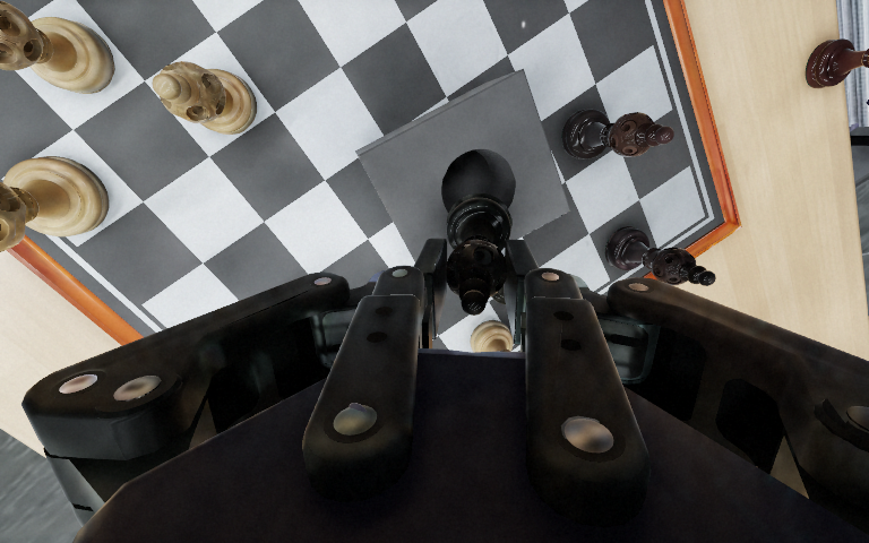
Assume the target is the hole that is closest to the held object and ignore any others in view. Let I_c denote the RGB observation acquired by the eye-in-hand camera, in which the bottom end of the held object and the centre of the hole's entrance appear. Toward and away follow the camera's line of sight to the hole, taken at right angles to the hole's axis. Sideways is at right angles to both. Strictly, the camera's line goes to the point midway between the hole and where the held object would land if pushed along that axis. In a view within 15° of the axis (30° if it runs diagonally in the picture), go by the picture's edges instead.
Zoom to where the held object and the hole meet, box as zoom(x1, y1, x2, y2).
zoom(400, 100, 670, 370)
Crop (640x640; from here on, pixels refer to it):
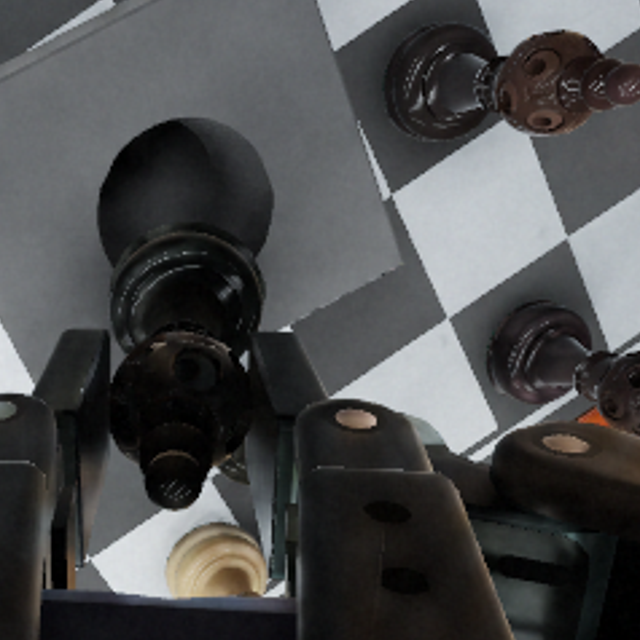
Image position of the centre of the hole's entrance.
(186, 213)
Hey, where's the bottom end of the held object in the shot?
(186, 295)
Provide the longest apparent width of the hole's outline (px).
190 px
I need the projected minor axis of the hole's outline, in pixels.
171 px
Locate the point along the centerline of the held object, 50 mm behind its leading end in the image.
(182, 424)
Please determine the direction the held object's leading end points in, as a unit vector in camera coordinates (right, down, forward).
[0.11, -0.47, 0.88]
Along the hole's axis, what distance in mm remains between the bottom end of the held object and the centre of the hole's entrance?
7.3 mm
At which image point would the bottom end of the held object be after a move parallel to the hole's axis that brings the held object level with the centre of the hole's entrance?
(174, 287)
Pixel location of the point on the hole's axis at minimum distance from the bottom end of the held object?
(199, 218)
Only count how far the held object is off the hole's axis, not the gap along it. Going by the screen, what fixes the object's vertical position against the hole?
Bring it higher
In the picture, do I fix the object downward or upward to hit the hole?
Fix it upward in the picture.
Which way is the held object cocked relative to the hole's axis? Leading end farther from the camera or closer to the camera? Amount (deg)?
Farther, 12.5 deg
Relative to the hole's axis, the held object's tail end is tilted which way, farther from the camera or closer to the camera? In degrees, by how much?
Closer, 12.5 deg
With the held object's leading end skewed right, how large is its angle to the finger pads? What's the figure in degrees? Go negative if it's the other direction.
+0.6
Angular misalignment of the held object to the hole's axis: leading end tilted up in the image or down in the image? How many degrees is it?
Up, 16.3 deg
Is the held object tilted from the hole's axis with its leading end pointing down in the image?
No
